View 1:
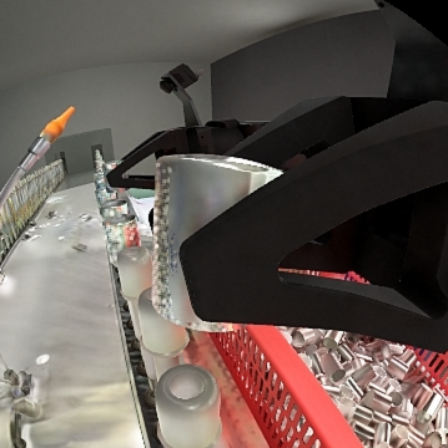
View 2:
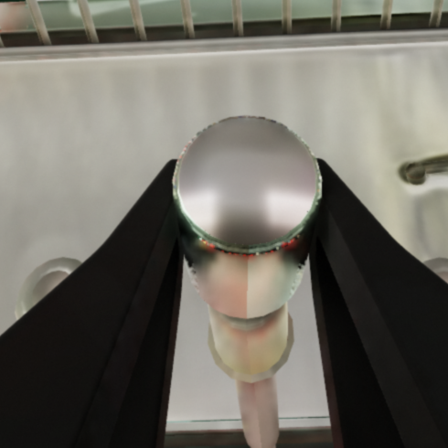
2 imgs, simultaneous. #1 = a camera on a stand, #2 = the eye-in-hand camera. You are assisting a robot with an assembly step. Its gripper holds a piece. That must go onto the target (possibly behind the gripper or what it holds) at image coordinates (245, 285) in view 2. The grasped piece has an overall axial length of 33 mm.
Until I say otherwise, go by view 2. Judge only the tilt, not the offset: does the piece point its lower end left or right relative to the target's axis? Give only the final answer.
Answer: Left

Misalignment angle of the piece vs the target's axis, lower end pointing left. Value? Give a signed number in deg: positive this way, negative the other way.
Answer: 3

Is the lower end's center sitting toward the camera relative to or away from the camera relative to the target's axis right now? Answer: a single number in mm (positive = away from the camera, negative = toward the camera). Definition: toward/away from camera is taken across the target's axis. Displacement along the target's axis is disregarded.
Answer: -6.0

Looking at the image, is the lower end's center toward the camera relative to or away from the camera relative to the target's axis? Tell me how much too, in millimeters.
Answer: Toward, 6.0 mm

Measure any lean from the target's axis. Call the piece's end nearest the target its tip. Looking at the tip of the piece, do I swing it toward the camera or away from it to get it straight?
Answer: Toward

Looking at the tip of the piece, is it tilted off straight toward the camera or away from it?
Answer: Away
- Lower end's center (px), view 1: (205, 300)
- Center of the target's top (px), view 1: (186, 383)
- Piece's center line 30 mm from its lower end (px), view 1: (221, 171)
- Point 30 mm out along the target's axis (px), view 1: (183, 299)
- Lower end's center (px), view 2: (245, 250)
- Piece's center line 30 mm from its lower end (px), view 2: (247, 181)
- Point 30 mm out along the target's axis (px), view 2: (238, 218)
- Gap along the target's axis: 27.4 mm
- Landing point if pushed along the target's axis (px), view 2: (251, 309)
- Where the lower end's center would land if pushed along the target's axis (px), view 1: (203, 375)
